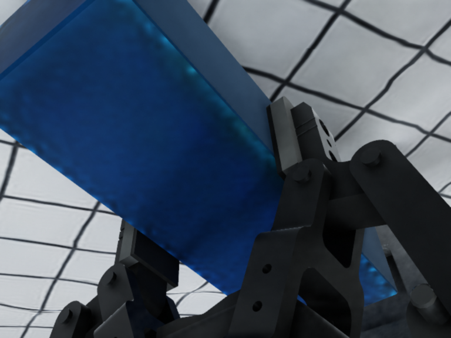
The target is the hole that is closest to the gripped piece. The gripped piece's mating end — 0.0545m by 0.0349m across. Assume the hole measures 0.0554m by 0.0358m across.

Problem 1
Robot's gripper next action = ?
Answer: Tilt the gripped piece's tail end 7 degrees to the right and 9 degrees toward the bottom of the picture, pivoting on its leading end. Then push it straight in.
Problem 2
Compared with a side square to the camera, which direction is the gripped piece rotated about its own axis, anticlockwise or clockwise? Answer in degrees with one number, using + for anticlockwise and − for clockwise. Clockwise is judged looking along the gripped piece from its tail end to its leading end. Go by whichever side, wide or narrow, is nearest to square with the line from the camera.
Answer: -29
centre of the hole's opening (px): (344, 297)
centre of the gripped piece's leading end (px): (330, 283)
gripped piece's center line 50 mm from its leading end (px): (269, 226)
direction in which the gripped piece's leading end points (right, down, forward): [0.59, 0.57, 0.57]
